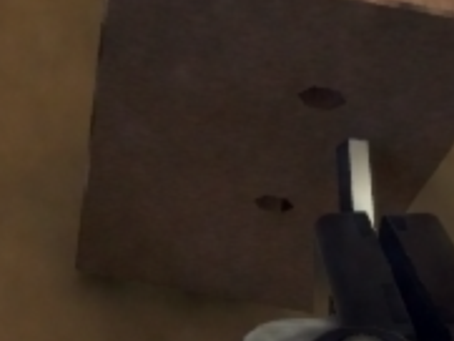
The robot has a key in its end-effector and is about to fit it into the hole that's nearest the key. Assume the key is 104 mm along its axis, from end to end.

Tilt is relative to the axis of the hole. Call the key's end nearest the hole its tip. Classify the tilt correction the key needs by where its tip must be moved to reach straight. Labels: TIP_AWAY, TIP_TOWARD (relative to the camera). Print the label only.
TIP_TOWARD
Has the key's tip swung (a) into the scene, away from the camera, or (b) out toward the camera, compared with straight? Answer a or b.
a
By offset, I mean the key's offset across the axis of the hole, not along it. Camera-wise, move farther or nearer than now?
Nearer
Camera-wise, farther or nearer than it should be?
Farther
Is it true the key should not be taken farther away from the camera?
Yes
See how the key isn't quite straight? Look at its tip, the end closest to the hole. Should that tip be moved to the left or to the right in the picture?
Right
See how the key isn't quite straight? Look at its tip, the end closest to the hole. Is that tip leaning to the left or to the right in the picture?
Left
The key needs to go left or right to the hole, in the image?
Left
